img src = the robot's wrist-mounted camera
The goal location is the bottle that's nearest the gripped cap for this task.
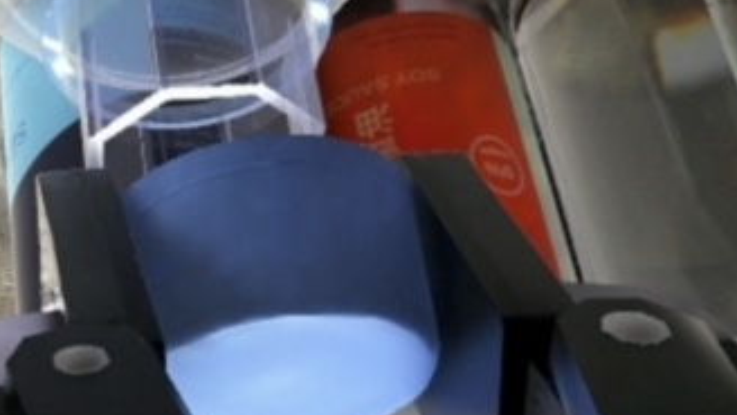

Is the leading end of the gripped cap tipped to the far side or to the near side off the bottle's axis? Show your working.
If it were straight, the gripped cap would be seen about 55° from end-on
It's seen about 59° from end-on
Its tail end leans 59 - 55 = 4° to the far side, so its leading end points to the near side
Final answer: Near side

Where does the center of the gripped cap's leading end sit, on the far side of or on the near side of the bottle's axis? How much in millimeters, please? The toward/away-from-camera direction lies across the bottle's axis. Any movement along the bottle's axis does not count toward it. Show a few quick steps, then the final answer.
Leading end at (257, 218), bottle at (204, 162)
Gap along the axis ≈ 5.2 mm
Pushed straight on, it lands at (250, 177)
Its miss has a component of 21.8 px to the far side
Scale that way ≈ 6.02 px/mm
Offset = 21.8 / 6.02 = 3.6 mm
Final answer: 3.6 mm to the far side

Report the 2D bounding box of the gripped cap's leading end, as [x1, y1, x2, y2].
[105, 132, 410, 291]

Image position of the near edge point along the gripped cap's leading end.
(246, 135)

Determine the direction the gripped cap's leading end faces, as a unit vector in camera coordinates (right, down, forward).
[-0.05, -0.86, 0.51]

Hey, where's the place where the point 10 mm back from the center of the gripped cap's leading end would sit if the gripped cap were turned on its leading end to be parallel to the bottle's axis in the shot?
(271, 302)
